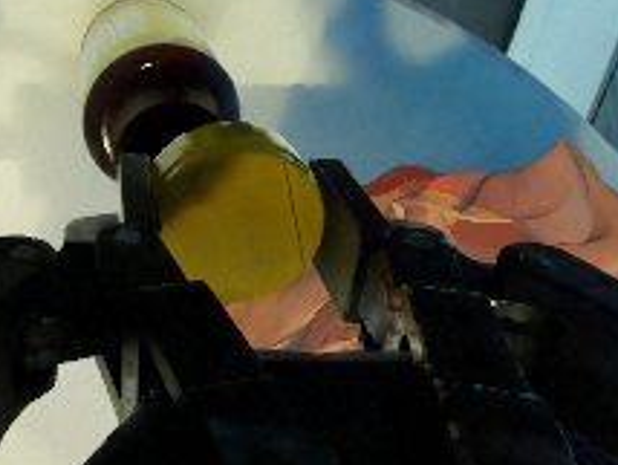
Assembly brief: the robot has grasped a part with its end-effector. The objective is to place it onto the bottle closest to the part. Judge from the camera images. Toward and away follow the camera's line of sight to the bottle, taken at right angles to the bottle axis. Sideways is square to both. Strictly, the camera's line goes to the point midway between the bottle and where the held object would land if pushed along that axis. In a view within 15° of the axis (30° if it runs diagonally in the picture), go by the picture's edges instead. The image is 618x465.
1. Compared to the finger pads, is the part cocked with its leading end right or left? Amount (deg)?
Left, 1°
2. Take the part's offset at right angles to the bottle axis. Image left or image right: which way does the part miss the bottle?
Image right
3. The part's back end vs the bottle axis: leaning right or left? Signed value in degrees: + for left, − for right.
+1
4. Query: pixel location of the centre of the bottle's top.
(173,158)
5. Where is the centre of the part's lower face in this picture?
(224,198)
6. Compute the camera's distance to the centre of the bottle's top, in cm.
19.6 cm
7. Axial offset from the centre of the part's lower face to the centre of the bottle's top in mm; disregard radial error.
28 mm
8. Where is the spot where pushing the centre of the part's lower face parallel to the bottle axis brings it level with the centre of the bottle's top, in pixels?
(204,152)
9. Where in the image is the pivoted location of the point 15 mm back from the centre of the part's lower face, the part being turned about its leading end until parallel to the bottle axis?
(236,229)
